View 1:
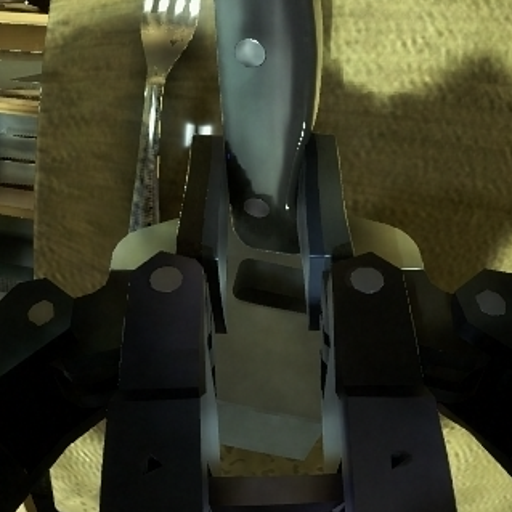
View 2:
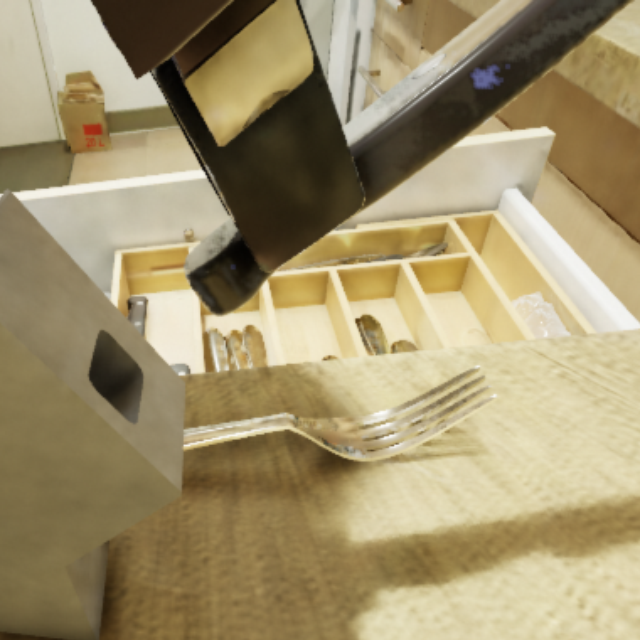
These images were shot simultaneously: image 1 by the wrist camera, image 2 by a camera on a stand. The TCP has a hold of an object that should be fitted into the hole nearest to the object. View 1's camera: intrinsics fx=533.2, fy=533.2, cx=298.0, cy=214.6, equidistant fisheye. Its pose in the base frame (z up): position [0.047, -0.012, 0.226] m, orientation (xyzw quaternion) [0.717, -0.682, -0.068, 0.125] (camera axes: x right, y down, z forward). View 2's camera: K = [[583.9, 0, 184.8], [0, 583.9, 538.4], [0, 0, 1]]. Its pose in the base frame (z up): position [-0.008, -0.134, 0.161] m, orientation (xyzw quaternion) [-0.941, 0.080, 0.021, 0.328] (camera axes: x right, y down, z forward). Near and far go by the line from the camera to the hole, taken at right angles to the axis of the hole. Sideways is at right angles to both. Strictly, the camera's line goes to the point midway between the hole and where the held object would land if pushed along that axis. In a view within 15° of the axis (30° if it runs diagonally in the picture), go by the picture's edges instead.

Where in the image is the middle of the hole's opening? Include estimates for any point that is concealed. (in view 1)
(277, 285)
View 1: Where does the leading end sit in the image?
(277, 240)
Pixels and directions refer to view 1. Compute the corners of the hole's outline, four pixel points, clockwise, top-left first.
(241, 256), (322, 273), (316, 316), (229, 298)
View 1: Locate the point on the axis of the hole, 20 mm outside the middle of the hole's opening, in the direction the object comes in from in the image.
(286, 245)
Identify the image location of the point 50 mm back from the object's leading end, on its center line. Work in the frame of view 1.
(274, 66)
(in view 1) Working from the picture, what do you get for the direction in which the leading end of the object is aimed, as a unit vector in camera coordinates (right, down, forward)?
[-0.01, 0.71, 0.70]
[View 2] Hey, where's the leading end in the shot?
(195, 292)
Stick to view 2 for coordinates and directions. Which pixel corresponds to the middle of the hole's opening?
(118, 375)
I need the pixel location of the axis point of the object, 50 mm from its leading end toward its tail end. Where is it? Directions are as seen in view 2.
(418, 120)
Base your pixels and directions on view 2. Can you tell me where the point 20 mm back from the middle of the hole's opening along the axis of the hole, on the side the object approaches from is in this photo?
(185, 322)
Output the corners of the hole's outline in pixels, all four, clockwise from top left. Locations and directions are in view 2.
(100, 324), (144, 371), (137, 429), (85, 380)
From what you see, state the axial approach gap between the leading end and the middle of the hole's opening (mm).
25 mm
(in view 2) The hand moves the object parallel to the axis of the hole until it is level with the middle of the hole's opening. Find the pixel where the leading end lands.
(110, 361)
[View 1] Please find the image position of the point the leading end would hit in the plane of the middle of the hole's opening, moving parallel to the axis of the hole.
(268, 292)
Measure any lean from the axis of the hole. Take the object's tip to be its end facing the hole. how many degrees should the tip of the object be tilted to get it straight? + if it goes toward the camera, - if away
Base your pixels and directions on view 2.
-9°
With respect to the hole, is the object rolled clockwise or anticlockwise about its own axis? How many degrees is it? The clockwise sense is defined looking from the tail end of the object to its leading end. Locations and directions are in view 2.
clockwise, 2°
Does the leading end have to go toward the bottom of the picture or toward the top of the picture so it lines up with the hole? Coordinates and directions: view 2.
down
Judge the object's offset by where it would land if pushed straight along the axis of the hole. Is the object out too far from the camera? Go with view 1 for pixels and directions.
No
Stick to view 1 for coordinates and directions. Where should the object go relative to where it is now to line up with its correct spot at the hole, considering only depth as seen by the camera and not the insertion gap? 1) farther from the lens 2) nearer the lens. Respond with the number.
1
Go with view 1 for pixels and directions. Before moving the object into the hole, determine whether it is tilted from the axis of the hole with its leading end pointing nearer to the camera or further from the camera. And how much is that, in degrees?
nearer, 4°
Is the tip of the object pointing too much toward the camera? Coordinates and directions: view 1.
Yes
